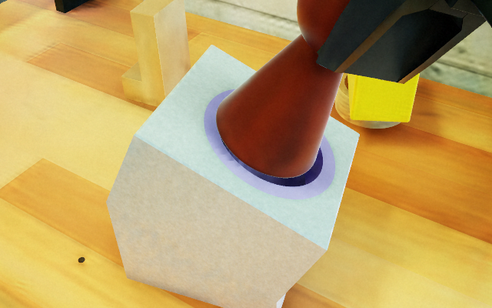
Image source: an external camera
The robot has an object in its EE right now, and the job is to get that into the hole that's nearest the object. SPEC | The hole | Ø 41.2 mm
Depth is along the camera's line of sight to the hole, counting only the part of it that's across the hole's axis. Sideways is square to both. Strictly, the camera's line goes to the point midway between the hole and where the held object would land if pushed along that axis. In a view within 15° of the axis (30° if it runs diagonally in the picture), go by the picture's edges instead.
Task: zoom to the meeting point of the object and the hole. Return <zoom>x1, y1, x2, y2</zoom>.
<zoom>160, 20, 350, 210</zoom>
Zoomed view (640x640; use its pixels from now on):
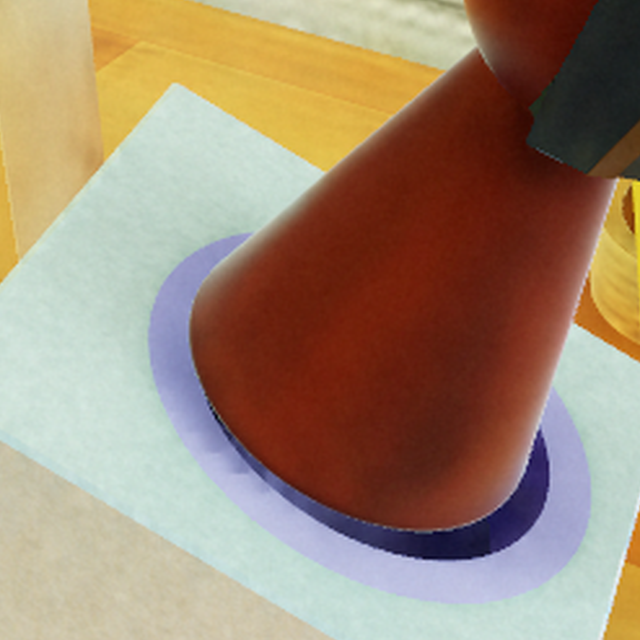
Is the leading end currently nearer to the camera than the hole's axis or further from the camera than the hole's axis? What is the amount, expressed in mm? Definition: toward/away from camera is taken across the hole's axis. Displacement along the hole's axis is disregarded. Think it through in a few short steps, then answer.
Leading end at [357, 387], hole at [377, 403]
Gap along the axis ≈ 2.1 mm
Pushed straight in, it lands at [348, 400]
Its miss has a component of 13.2 px nearer to the camera
Scale that way ≈ 5.91 px/mm
Offset = 13.2 / 5.91 = 2.2 mm
Answer: Nearer, 2.2 mm
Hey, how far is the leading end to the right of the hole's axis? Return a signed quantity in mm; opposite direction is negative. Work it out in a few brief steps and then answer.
Leading end at [357, 387], hole at [377, 403]
Gap along the axis ≈ 2.1 mm
Pushed straight in, it lands at [348, 400]
Its miss has a component of 26.0 px to the left
Scale that way ≈ 9.54 px/mm
Offset = 26.0 / 9.54 = 2.7 mm
Answer: -2.7
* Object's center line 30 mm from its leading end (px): [498, 177]
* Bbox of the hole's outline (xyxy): [196, 263, 549, 559]
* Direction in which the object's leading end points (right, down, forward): [-0.41, 0.63, 0.66]
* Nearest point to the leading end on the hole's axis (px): [386, 390]
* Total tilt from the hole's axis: 1°
